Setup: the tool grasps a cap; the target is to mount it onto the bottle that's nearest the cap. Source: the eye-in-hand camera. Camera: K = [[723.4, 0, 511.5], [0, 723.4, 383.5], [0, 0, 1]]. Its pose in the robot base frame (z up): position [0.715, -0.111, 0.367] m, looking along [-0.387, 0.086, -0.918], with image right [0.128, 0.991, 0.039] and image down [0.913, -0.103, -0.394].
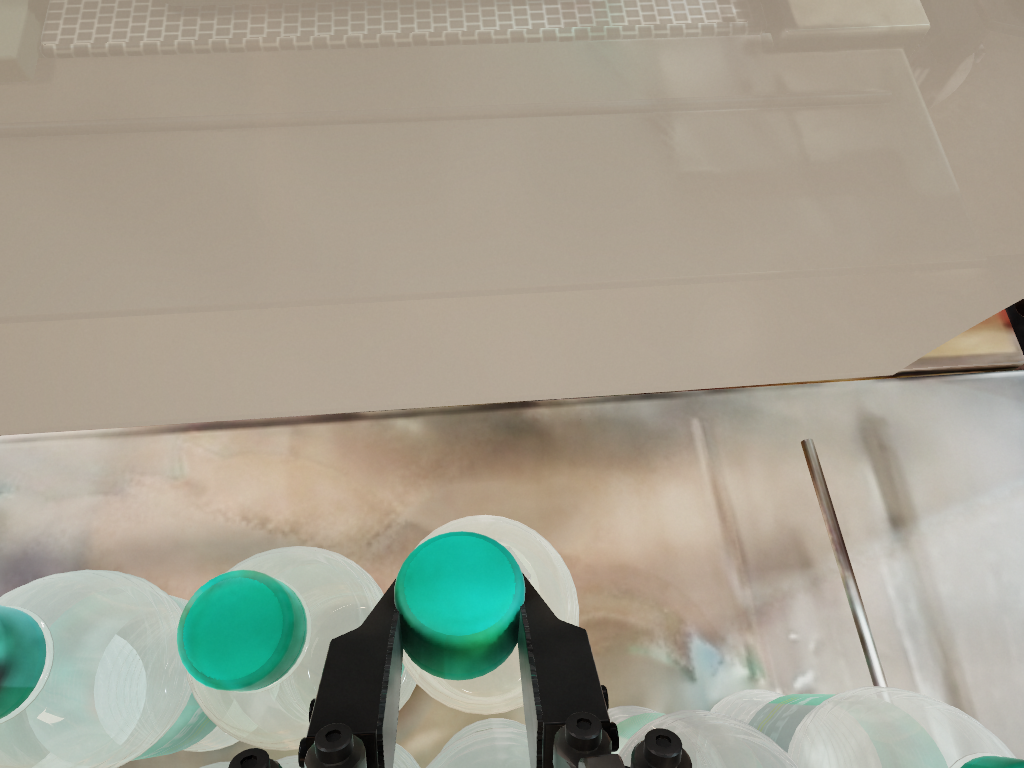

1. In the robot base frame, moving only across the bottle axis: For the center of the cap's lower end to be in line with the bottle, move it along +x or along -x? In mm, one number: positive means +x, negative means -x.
-9.2
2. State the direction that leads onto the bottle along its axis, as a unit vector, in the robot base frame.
[0.00, 0.00, -1.00]
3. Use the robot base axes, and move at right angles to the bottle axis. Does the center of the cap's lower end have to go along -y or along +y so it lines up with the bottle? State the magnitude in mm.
7.7 mm +y
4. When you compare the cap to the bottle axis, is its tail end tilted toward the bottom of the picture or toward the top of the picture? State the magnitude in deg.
21.8° up
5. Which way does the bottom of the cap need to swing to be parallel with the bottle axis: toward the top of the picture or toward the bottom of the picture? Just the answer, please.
Up
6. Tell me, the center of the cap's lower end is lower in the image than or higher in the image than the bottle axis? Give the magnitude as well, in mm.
10.1 mm lower
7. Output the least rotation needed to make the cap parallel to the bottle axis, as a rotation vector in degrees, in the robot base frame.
[4, 22, 0]
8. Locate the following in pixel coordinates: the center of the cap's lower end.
(460, 619)
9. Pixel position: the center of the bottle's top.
(486, 586)
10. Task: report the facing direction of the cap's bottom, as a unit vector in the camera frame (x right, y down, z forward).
[-0.05, 0.71, 0.71]
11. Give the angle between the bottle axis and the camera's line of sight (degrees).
7.6
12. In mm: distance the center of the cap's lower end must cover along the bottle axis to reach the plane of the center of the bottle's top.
Unclear from nearly end-on: probably 3 to 24 mm. A look from the side would help.
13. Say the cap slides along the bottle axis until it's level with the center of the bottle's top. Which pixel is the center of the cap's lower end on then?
(461, 625)
